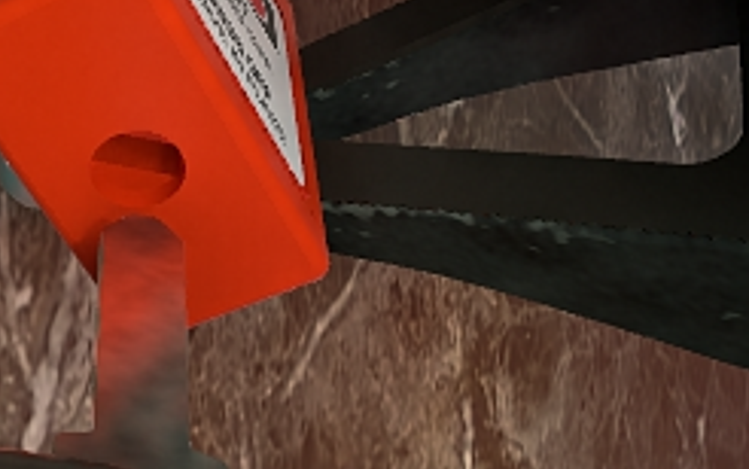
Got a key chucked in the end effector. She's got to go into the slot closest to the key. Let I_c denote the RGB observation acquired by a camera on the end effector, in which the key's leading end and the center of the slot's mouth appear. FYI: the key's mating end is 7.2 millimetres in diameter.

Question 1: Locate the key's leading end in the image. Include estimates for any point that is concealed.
(142, 224)
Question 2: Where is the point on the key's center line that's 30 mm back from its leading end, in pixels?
(139, 461)
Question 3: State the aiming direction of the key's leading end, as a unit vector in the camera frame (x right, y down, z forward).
[0.09, -0.58, 0.81]
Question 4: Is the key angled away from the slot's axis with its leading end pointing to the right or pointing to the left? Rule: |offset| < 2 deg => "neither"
neither
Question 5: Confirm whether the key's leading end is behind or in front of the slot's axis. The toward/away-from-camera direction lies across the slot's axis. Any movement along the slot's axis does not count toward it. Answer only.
Behind
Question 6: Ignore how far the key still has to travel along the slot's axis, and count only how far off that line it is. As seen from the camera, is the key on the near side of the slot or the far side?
far
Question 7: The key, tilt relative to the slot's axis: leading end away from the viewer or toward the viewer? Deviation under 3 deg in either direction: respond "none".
Away
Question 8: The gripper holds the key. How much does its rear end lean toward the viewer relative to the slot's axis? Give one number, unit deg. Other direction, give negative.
5
